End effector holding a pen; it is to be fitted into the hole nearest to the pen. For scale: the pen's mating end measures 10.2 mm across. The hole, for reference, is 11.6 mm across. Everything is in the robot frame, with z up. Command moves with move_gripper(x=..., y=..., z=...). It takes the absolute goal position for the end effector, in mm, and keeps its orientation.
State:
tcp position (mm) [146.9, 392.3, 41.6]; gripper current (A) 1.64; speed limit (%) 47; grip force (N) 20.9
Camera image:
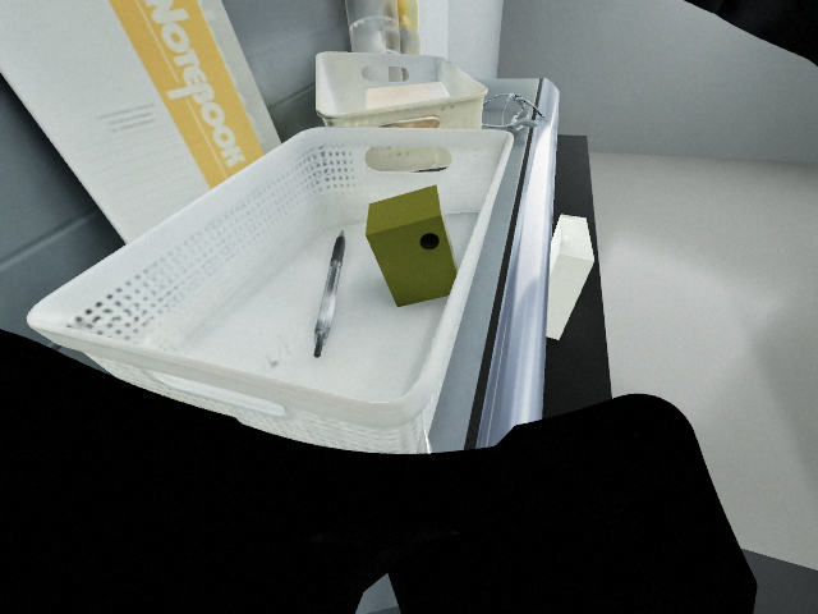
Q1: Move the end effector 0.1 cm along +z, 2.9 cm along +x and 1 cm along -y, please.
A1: move_gripper(x=175.9, y=382.3, z=42.6)
